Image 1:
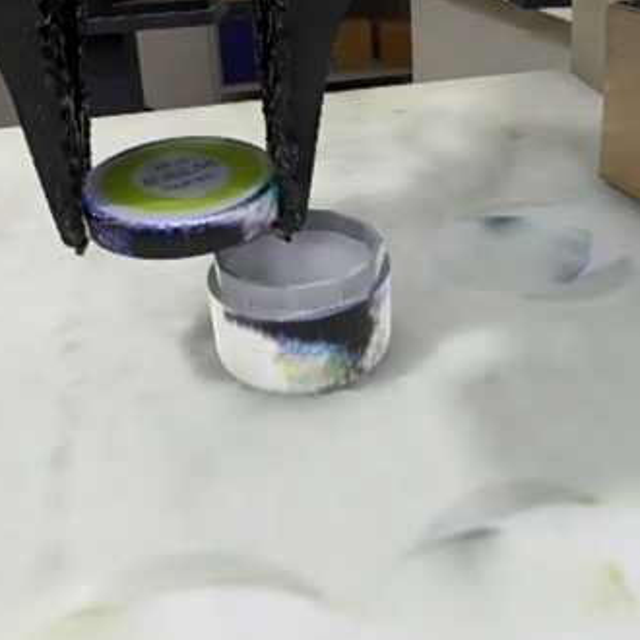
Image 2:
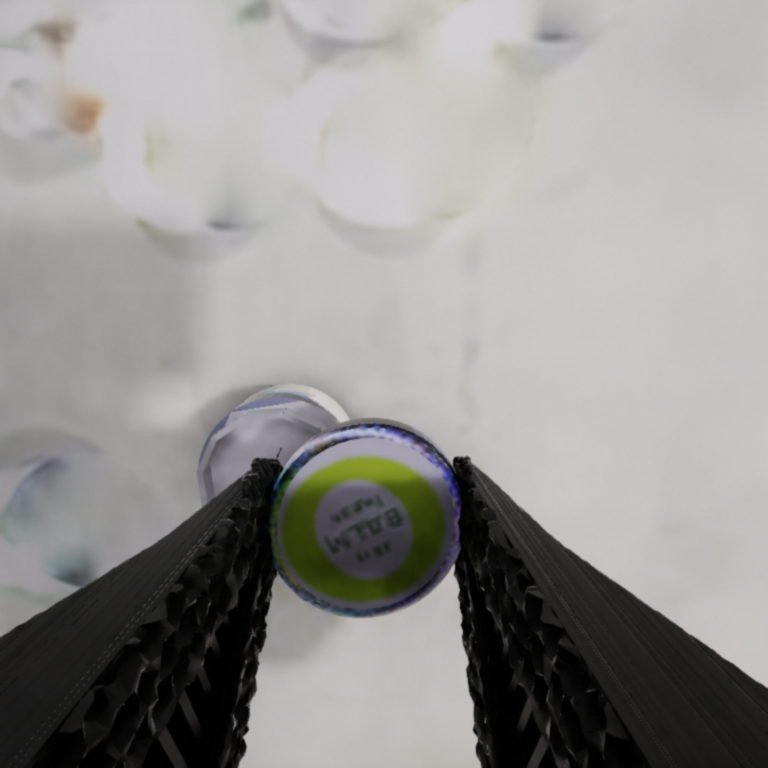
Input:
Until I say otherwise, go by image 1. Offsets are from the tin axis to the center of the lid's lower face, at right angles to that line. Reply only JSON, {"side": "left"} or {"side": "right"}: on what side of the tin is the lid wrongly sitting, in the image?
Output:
{"side": "left"}
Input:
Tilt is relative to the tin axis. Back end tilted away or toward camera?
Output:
toward
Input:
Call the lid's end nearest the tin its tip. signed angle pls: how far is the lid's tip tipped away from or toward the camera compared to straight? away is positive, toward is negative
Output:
+4°
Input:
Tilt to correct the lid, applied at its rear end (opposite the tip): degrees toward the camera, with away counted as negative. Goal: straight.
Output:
-4°
